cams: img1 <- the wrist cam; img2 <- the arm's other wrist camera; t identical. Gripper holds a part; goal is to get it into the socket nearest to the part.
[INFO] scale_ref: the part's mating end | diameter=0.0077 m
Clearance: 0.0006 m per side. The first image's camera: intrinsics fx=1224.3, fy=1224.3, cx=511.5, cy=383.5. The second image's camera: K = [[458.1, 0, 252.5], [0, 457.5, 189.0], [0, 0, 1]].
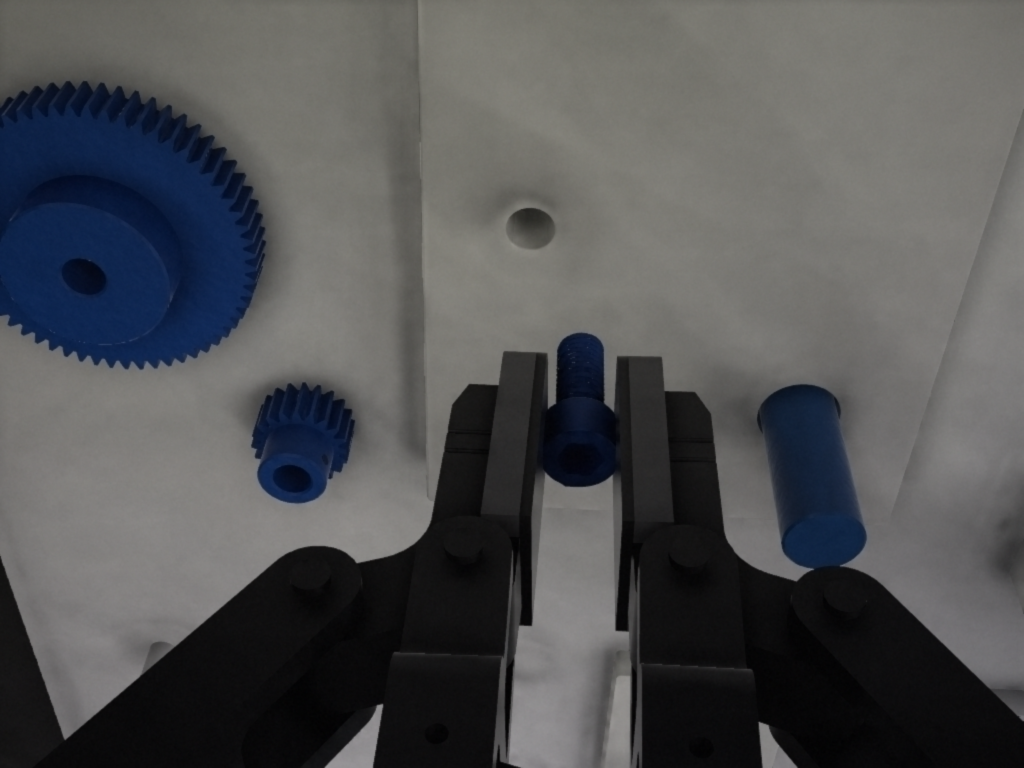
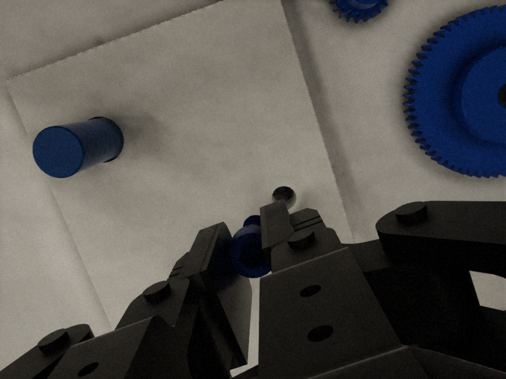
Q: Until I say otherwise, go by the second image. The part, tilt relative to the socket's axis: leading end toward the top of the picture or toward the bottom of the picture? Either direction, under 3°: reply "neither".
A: neither
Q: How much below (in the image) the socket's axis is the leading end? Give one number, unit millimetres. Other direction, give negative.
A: 1.2
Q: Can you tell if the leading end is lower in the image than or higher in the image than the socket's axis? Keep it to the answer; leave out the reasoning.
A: Lower
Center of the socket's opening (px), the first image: (530,229)
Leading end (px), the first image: (580,349)
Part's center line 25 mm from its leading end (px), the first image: (579,453)
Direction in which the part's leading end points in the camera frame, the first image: [0.05, -0.65, 0.76]
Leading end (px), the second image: (255,226)
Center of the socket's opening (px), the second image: (284,198)
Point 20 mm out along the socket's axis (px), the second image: (286,212)
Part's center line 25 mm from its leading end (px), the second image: (252,254)
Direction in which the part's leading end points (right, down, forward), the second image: [0.04, -0.20, 0.98]
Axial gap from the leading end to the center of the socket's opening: 33.0 mm
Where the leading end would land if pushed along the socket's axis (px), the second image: (258,201)
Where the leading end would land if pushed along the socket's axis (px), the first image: (581,241)
